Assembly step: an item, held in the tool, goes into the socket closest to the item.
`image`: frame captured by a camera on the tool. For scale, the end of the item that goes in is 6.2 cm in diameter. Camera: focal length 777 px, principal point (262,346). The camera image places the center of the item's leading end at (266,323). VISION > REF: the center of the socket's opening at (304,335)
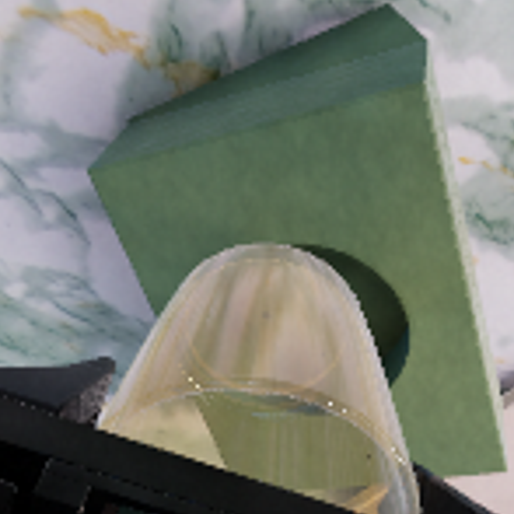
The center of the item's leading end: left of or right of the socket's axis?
Left
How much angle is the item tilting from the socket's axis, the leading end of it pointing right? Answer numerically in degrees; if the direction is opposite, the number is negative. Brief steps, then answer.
Leading end at (266,323)
50 mm back along its center line: (255,433)
If it were straight, that would be at (228,436)
The difference has a component of 24.6 px right
At about 4.07 px/mm, that's 24.6 / 4.07 = 6.0 mm
Its tail end leans asin(6.0 / 50) = 7° that way, so its leading end points left
So: -7
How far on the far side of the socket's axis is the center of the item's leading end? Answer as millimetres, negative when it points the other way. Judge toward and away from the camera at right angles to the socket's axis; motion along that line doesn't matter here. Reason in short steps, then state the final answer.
Leading end at (266,323), socket at (304,335)
Gap along the axis ≈ 13.0 mm
Pushed straight in, it lands at (274,300)
Its miss has a component of 25.8 px towards the camera
Scale that way ≈ 2.6 px/mm
Offset = 25.8 / 2.6 = 9.9 mm
So: -9.9
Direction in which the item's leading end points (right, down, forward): [0.06, -0.56, 0.82]
